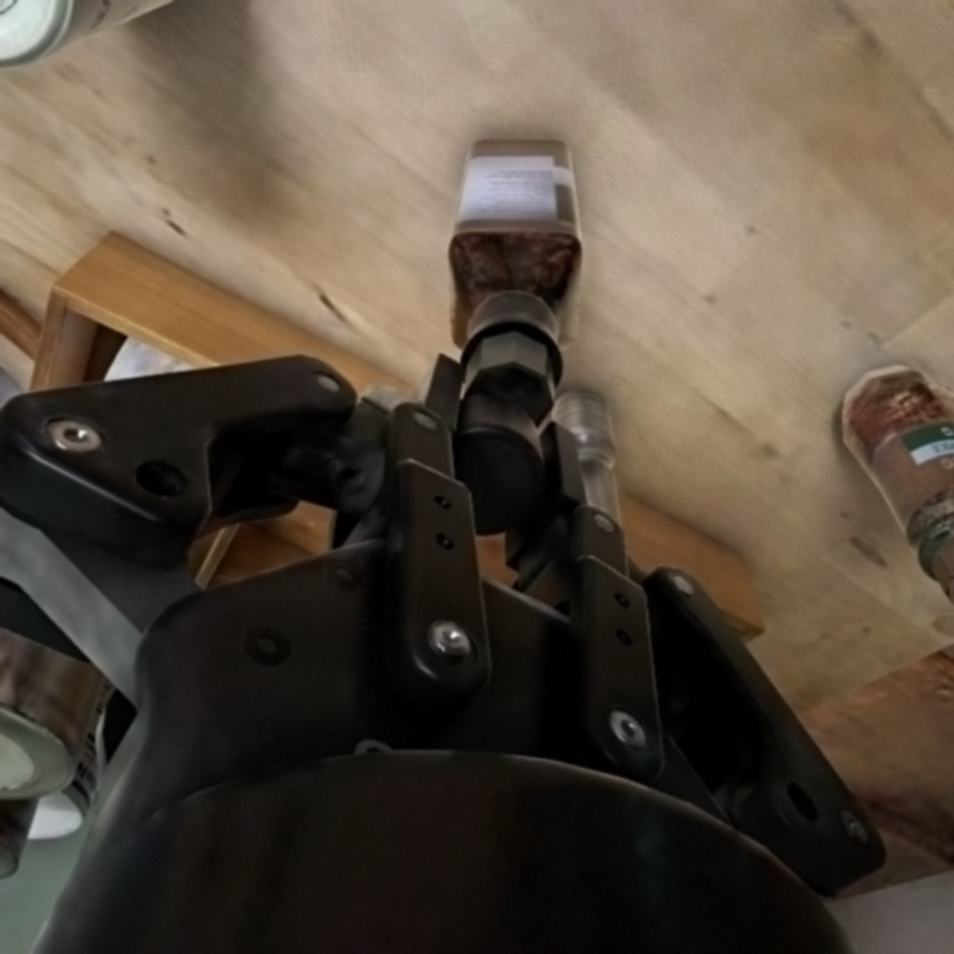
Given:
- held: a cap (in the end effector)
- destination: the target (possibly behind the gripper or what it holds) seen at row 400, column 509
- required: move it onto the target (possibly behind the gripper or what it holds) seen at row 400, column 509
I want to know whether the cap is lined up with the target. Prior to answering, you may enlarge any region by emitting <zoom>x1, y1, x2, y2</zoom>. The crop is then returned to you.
<zoom>340, 280, 600, 540</zoom>
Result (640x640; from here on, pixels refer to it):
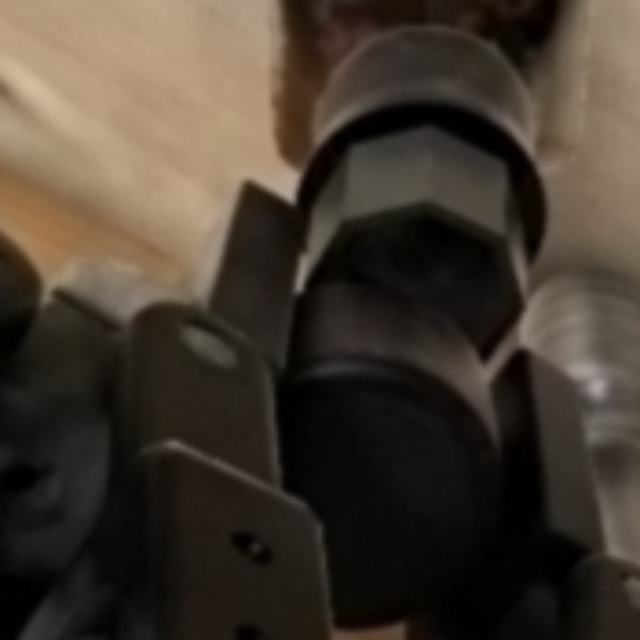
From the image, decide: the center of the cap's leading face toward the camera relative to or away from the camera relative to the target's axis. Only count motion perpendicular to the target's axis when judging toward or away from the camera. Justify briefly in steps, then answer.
Leading end at (351, 412), target at (415, 296)
Gap along the axis ≈ 12.2 mm
Pushed straight on, it lands at (357, 337)
Its miss has a component of 43.4 px away from the camera
Scale that way ≈ 8.2 px/mm
Offset = 43.4 / 8.2 = 5.3 mm
Answer: away
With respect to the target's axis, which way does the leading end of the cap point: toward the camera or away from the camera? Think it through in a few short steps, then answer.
If it were straight, the cap would be seen about 39° from end-on
It's seen about 26° from end-on
Its rear end leans 39 - 26 = 13° toward the camera, so its leading end points away from the camera
Answer: away
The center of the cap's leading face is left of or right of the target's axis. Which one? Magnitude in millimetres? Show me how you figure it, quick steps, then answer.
Leading end at (351, 412), target at (415, 296)
Gap along the axis ≈ 12.2 mm
Pushed straight on, it lands at (357, 337)
Its miss has a component of 55.7 px left
Scale that way ≈ 10.0 px/mm
Offset = 55.7 / 10.0 = 5.6 mm
Answer: left, 5.6 mm
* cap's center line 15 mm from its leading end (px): (350, 486)
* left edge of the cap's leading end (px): (212, 407)
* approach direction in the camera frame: [0.05, -0.66, 0.75]
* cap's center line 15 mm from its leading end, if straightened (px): (343, 518)
